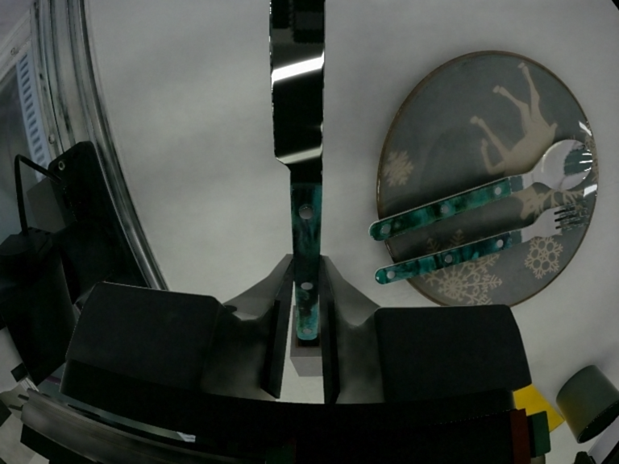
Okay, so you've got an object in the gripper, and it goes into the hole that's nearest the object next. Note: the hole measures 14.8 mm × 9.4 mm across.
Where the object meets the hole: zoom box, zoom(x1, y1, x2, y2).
zoom(270, 260, 370, 360)
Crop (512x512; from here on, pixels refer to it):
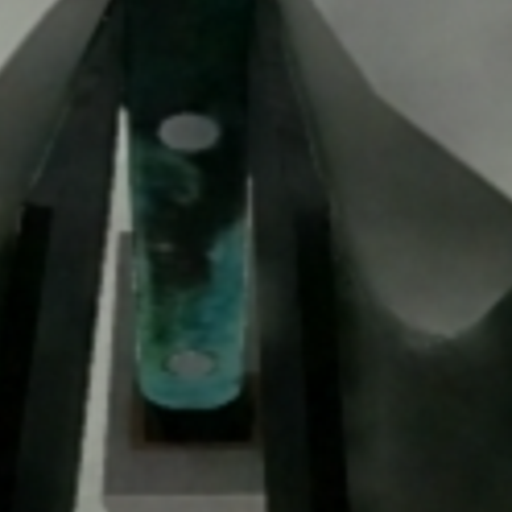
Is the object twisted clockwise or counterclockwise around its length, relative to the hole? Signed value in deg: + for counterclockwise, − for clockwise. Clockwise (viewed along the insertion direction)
1.3
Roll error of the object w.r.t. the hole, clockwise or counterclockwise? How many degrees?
counterclockwise, 1.3 degrees
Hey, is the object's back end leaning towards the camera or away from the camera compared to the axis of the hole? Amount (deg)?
away, 1.8 degrees
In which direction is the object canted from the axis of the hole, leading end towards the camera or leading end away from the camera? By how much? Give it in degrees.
towards, 1.8 degrees
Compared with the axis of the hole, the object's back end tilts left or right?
right
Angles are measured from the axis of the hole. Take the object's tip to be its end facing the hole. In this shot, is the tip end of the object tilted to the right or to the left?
It's tilted to the left.
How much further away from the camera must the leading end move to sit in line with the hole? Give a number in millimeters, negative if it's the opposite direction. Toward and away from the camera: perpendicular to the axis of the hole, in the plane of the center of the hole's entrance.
-1
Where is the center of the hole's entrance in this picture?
(198, 412)
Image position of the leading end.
(190, 387)
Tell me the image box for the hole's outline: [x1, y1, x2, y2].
[142, 379, 254, 444]
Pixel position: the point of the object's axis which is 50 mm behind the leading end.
(189, 158)
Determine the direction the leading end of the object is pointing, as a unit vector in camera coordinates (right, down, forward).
[0.00, 0.75, 0.66]
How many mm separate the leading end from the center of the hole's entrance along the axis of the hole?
5 mm
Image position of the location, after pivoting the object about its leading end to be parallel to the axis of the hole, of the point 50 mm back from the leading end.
(134, 183)
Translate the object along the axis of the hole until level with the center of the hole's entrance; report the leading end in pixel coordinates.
(195, 404)
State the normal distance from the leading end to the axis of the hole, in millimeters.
1 mm
